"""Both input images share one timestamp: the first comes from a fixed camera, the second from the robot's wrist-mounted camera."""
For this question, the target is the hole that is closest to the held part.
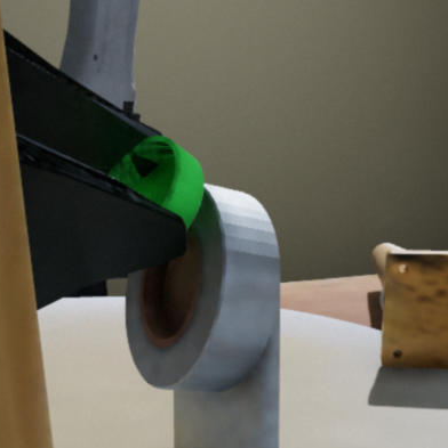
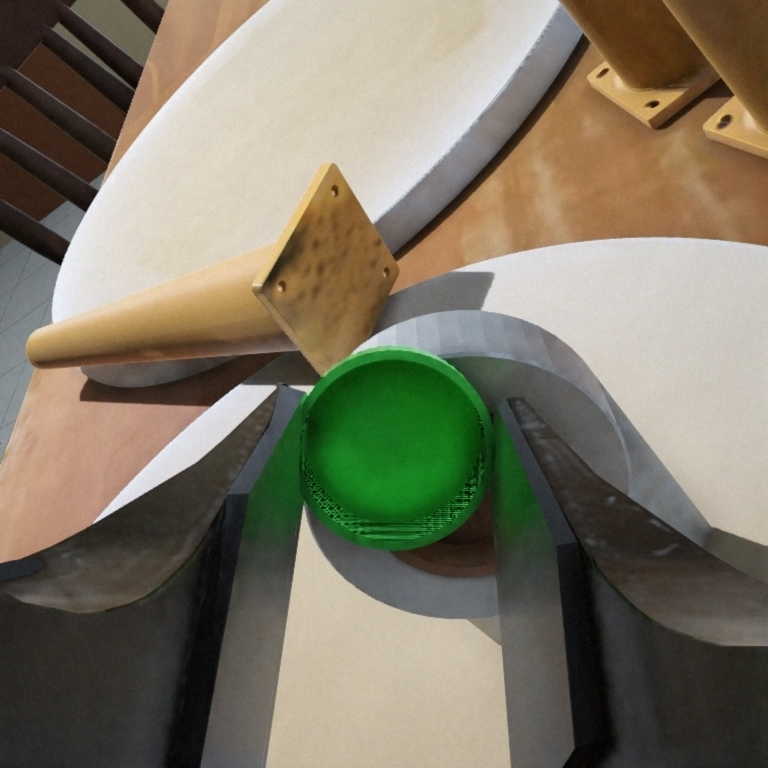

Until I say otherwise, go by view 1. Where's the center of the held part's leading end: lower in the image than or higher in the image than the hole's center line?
higher
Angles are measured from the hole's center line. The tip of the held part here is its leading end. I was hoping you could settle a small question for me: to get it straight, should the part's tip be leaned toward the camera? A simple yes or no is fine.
Yes
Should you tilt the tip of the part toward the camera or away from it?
toward
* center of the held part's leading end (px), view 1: [165, 204]
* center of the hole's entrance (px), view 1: [168, 282]
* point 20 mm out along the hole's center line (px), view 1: [105, 273]
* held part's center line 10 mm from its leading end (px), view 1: [141, 189]
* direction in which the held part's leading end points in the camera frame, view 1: [0.63, 0.41, 0.66]
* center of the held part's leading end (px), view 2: [392, 436]
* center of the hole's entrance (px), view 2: [466, 499]
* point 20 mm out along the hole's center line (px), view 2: [476, 569]
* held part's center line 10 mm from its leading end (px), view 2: [393, 449]
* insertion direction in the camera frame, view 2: [0.00, -0.48, 0.88]
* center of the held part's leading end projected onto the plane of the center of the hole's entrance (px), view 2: [392, 420]
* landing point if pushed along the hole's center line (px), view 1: [181, 208]
